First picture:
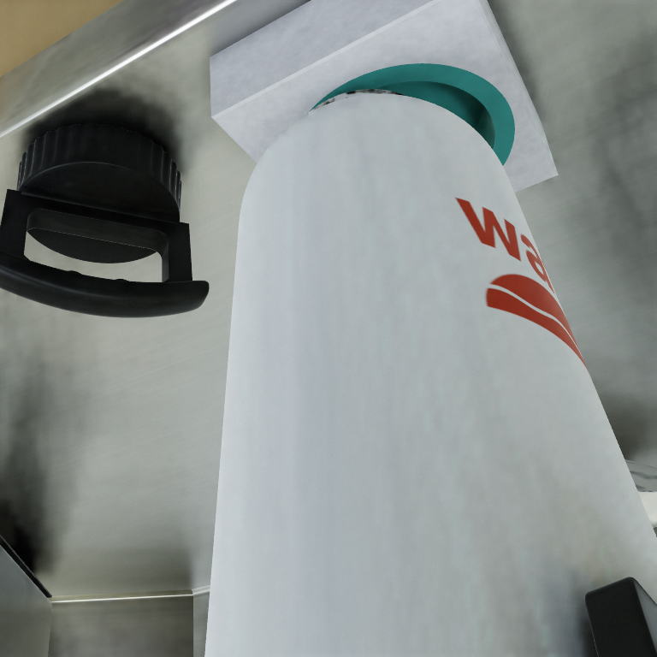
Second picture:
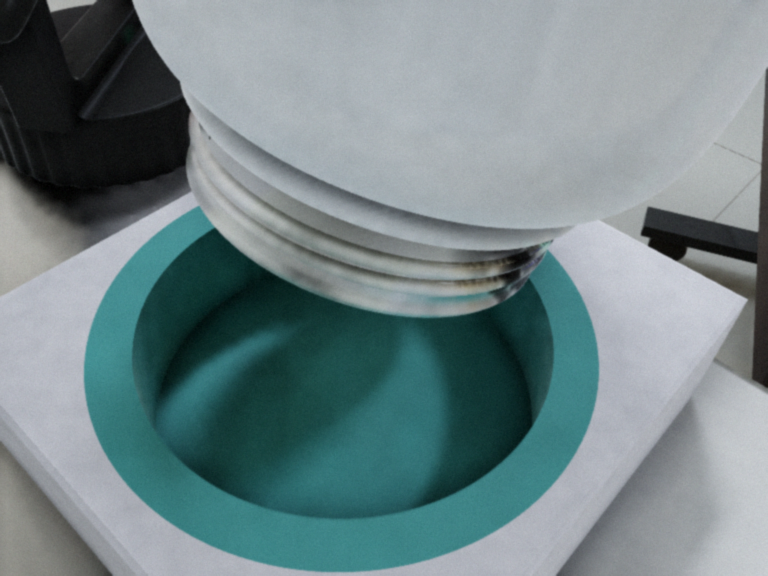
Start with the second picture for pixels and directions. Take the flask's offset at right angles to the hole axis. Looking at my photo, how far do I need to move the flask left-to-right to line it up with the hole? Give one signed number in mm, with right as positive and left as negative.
-3.4 mm
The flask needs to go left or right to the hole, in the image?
Left
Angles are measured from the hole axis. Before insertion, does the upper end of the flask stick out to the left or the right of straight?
right
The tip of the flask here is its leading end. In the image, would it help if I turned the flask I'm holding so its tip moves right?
Yes
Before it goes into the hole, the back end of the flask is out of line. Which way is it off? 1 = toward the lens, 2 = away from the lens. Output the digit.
2
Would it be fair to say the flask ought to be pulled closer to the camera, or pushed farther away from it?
pulled
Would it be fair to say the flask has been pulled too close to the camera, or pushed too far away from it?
pushed
